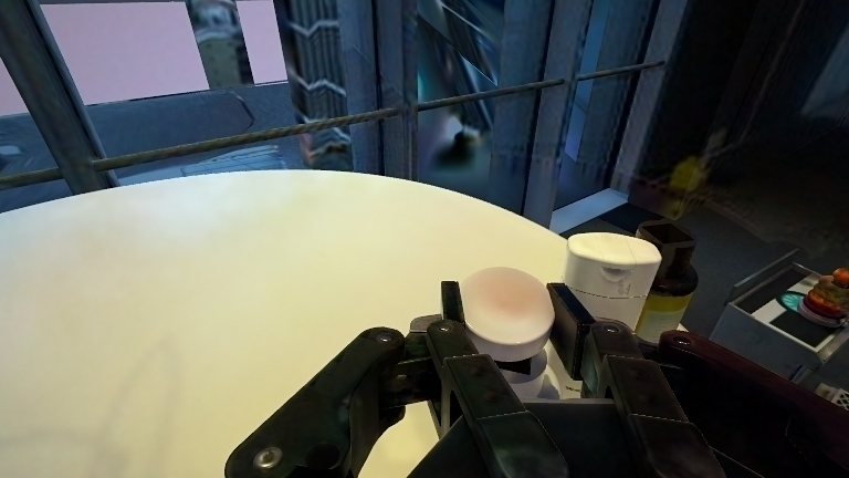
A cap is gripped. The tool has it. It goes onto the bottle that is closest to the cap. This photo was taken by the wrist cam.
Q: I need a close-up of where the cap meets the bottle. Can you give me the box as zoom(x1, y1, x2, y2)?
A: zoom(400, 220, 600, 420)
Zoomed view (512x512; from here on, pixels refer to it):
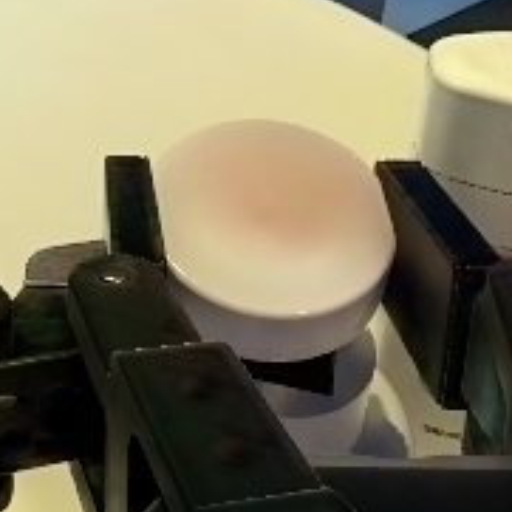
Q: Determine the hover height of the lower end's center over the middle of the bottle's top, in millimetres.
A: 24.4 mm
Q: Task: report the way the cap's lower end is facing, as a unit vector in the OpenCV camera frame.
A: [0.02, 0.74, 0.67]
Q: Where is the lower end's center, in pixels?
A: [260, 254]
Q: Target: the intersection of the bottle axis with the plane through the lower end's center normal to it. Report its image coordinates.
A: [291, 236]
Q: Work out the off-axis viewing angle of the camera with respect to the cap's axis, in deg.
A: 37.2°
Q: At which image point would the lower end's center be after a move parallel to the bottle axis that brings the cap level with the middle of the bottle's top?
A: [247, 356]
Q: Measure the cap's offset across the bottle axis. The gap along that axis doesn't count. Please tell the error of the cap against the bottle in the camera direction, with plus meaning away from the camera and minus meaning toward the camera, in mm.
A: -5.6 mm
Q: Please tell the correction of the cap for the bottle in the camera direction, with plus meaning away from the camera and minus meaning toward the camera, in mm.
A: +5.6 mm
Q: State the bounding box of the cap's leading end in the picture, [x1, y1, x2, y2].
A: [139, 163, 385, 364]
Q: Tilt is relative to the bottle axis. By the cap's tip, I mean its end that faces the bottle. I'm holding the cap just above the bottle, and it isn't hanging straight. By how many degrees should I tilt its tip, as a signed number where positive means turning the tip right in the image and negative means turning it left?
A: 2.2°
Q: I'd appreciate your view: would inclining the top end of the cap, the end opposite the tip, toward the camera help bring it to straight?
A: No
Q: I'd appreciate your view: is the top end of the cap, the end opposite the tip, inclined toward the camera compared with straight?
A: Yes
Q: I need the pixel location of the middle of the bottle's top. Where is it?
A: [277, 337]
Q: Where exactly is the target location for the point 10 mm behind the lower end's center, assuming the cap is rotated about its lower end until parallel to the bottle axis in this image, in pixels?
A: [265, 208]
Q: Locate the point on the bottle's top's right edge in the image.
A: [377, 356]
